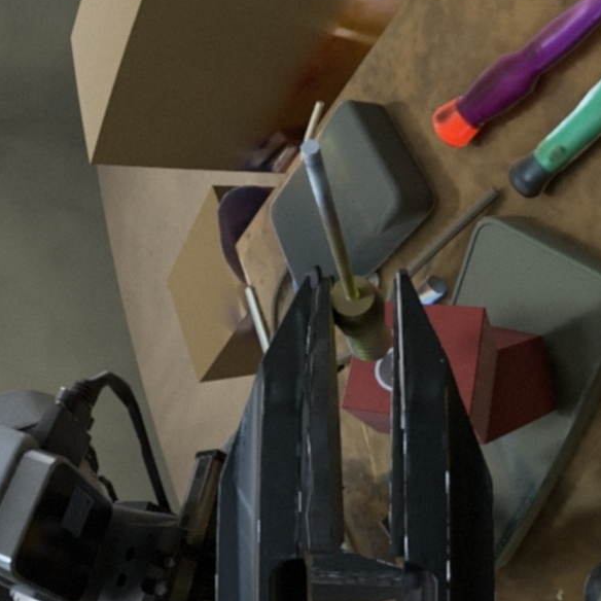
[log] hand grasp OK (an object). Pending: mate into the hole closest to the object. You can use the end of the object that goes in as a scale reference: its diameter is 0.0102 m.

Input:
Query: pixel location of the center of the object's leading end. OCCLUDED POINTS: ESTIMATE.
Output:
[372, 346]
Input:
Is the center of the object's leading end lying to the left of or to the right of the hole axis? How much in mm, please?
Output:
Right, 0.7 mm
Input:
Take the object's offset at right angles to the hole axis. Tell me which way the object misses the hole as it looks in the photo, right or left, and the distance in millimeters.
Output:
Right, 0.7 millimeters
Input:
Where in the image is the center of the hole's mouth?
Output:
[398, 368]
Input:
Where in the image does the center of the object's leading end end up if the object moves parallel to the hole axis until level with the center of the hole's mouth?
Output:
[401, 378]
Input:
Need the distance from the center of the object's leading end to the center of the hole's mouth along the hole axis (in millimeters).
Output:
31.5 mm
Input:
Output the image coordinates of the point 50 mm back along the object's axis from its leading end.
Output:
[345, 277]
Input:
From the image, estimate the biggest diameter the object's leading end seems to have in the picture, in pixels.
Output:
35 px
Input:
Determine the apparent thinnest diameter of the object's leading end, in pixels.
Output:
33 px
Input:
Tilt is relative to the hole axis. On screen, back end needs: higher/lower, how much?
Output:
Higher, 5°
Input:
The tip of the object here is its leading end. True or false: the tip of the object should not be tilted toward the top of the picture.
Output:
True
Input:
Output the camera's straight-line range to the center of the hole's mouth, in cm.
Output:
18.1 cm
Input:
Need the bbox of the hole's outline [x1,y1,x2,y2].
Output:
[378, 350, 418, 388]
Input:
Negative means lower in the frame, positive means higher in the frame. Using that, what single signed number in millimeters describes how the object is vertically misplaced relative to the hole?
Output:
-3.1 mm
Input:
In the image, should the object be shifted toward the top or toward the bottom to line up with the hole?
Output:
Toward the top
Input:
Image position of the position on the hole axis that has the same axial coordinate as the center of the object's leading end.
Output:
[369, 335]
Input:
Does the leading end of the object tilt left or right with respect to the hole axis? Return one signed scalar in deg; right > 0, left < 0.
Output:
-10
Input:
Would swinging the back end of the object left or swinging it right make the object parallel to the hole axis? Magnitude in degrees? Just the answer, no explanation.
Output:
Left, 10 degrees
